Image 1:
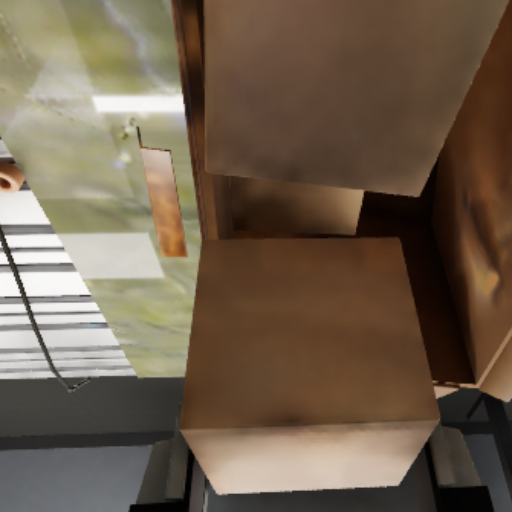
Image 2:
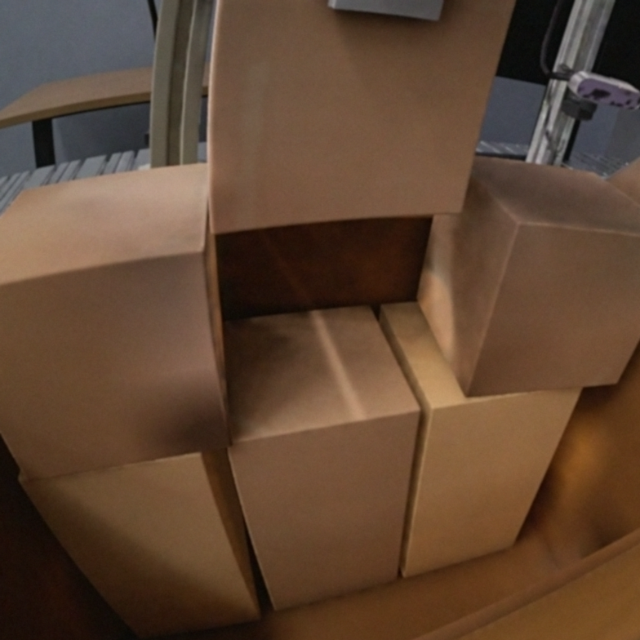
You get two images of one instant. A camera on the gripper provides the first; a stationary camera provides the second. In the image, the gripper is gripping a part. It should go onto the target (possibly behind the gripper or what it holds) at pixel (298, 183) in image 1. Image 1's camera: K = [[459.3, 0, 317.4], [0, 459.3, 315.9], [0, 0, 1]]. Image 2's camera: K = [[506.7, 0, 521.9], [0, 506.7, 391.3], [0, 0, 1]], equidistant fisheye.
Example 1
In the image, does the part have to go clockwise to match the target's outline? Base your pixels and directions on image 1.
Yes.

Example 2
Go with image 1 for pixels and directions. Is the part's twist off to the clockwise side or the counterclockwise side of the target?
counterclockwise

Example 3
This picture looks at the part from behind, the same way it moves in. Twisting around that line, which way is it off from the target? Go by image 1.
Counterclockwise.
